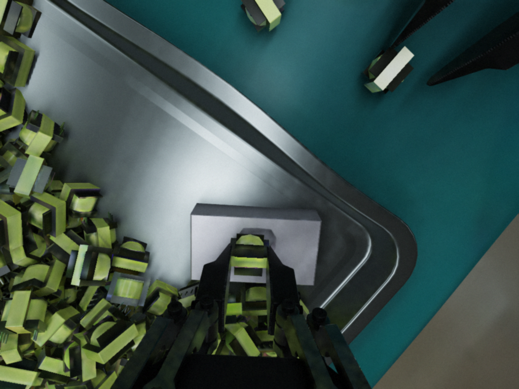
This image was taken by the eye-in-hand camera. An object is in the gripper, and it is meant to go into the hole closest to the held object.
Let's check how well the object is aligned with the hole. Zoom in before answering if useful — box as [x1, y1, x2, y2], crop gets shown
[210, 200, 310, 300]
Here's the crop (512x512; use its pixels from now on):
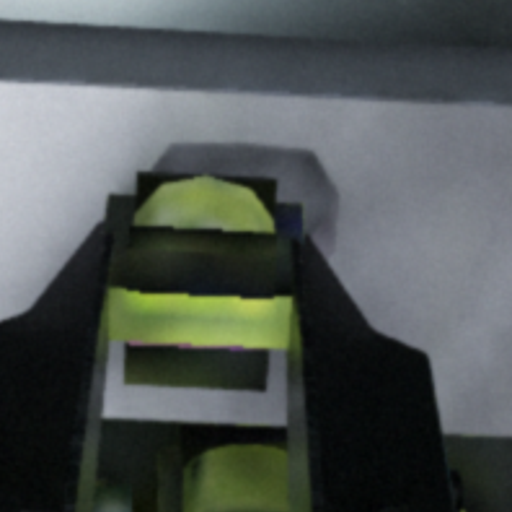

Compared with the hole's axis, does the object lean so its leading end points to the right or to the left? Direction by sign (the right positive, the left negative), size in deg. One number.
0.6

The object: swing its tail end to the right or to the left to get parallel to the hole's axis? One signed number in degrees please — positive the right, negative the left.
0.6

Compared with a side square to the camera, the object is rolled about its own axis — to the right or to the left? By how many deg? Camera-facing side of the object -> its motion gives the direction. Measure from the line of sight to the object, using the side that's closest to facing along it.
left, 0.3°

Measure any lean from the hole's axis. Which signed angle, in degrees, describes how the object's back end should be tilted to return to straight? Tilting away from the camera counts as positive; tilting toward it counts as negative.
-10.3°

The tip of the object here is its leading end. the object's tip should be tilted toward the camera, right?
no
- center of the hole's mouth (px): [237, 218]
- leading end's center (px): [204, 223]
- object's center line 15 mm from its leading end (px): [199, 299]
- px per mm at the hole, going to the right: 7.9
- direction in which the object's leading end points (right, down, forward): [0.01, -0.45, 0.89]
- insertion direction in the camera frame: [-0.01, -0.28, 0.96]
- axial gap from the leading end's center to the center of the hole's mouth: 2.8 mm
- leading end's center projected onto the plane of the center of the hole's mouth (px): [205, 213]
